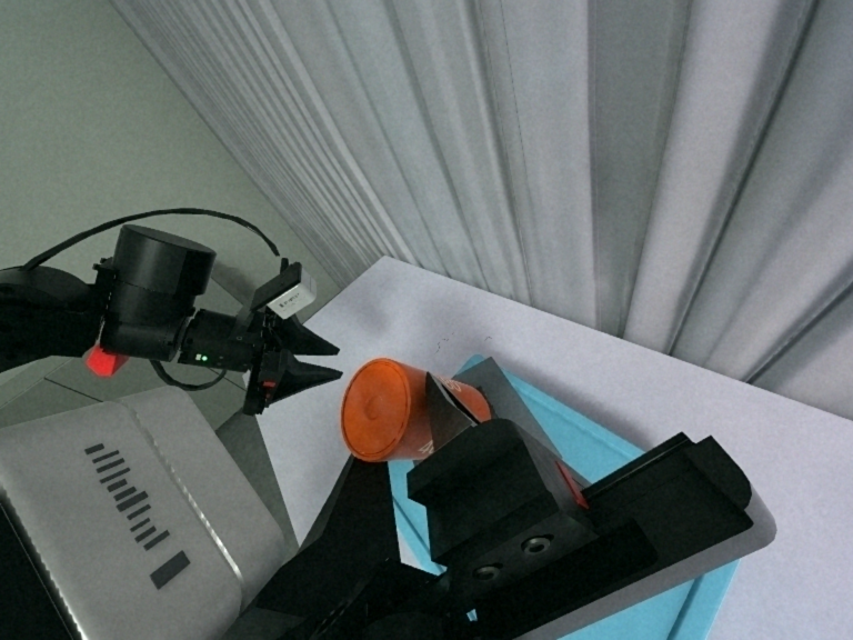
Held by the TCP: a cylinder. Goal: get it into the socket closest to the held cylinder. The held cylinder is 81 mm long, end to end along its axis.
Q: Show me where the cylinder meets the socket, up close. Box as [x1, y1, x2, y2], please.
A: [260, 230, 570, 540]
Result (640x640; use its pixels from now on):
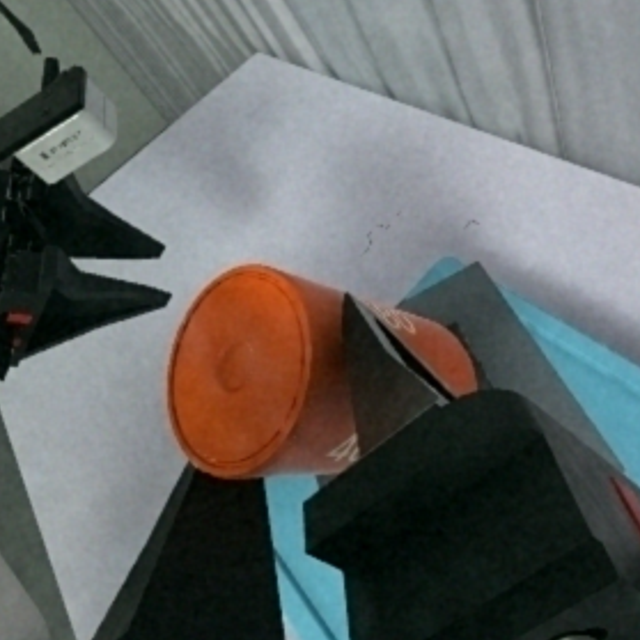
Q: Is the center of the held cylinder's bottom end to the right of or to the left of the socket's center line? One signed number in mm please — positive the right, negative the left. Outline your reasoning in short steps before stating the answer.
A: Leading end at [411, 390], socket at [426, 409]
Gap along the axis ≈ 17.2 mm
Pushed straight in, it lands at [426, 411]
Its miss has a component of 0.8 px to the right
Scale that way ≈ 2.81 px/mm
Offset = 0.8 / 2.81 = 0.3 mm
So: +0.3
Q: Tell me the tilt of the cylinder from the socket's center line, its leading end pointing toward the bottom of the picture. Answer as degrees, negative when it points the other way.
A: -17
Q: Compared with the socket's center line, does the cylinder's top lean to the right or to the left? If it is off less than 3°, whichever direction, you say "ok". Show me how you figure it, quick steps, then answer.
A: Leading end at [411, 390]
50 mm back along its center line: [317, 376]
If it were straight, that would be at [355, 312]
The difference has a component of 44.1 px to the left
At about 3.51 px/mm, that's 44.1 / 3.51 = 12.6 mm
Its top leans asin(12.6 / 50) = 15° that way, so its leading end points to the right
So: Left
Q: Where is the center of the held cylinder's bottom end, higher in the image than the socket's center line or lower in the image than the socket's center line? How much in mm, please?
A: 0.5 mm lower
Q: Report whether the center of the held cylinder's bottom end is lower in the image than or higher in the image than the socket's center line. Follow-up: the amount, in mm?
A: 0.5 mm lower
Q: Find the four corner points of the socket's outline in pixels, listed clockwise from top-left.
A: [341, 383], [456, 320], [528, 441], [389, 517]
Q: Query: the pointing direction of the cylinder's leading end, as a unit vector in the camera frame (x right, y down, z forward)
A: [0.59, 0.33, 0.74]
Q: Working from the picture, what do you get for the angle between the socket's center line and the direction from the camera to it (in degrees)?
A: 27
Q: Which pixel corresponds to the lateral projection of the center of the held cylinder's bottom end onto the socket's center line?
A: [410, 388]
